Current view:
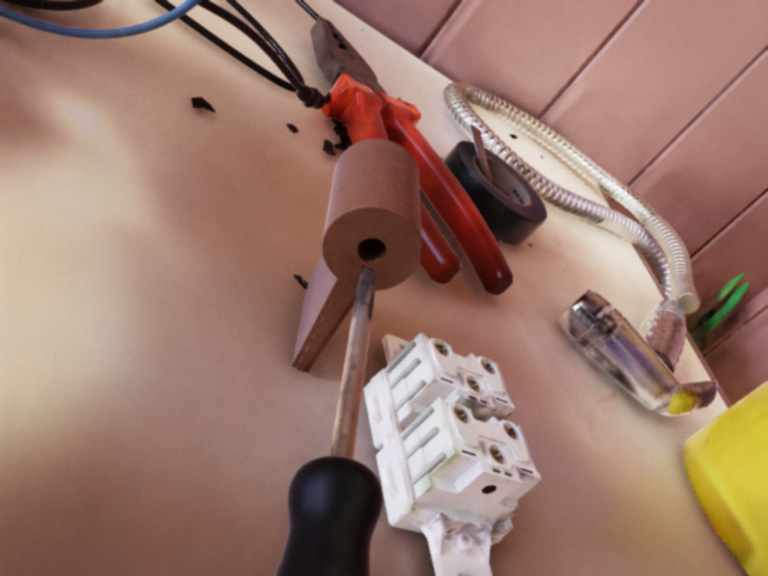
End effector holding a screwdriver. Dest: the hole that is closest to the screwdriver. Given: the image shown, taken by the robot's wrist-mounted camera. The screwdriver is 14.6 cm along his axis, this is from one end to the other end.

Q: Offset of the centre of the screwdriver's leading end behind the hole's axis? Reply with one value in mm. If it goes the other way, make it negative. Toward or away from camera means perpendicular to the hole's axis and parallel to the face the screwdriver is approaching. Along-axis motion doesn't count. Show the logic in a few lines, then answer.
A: Leading end at (369, 269), hole at (371, 250)
Gap along the axis ≈ 8.2 mm
Pushed straight in, it lands at (370, 252)
Its miss has a component of 1.5 px away from the viewer
Scale that way ≈ 3.14 px/mm
Offset = 1.5 / 3.14 = 0.5 mm
=> 0.5
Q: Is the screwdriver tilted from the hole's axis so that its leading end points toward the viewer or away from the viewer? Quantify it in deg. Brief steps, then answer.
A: Leading end at (369, 269)
50 mm back along its center line: (346, 421)
If it were straight, that would be at (360, 403)
The difference has a component of 19.9 px away from the viewer
At about 3.47 px/mm, that's 19.9 / 3.47 = 5.7 mm
Its rear end leans asin(5.7 / 50) = 7° that way, so its leading end points toward the viewer
=> 7 degrees toward
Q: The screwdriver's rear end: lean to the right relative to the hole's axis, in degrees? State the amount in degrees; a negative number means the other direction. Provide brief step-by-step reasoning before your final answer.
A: Leading end at (369, 269)
50 mm back along its center line: (346, 421)
If it were straight, that would be at (360, 403)
The difference has a component of 12.6 px to the left
At about 4.82 px/mm, that's 12.6 / 4.82 = 2.6 mm
Its rear end leans asin(2.6 / 50) = 3° that way, so its leading end points to the right
=> -3
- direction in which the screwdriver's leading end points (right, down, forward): [0.08, -0.66, 0.75]
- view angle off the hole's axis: 32 degrees
